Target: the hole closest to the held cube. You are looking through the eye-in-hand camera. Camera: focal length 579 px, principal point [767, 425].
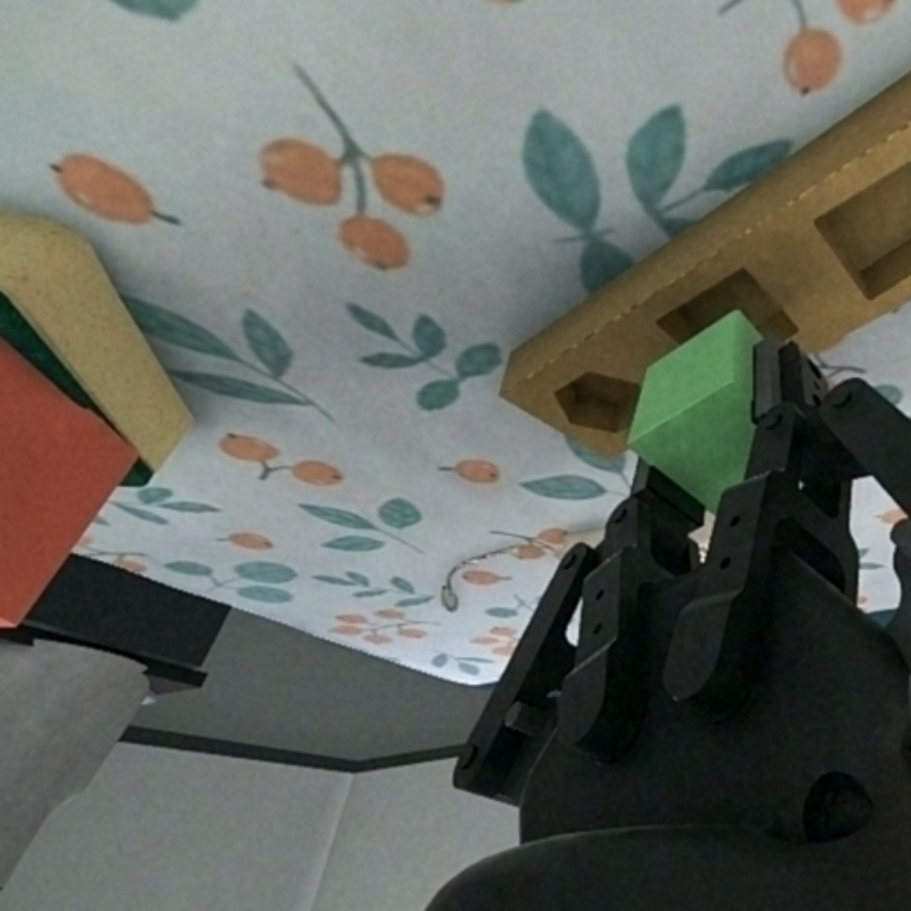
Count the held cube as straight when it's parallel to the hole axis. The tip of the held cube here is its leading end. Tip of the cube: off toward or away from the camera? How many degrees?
Away, 12°
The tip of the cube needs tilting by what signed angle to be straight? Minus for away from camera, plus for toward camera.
+12°
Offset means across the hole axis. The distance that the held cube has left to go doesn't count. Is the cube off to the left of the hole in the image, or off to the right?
It's off to the left.
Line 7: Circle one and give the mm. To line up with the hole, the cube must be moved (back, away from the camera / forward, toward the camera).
Back, away from the camera, 3 mm
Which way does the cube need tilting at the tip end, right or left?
Left
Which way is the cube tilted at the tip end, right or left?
Right
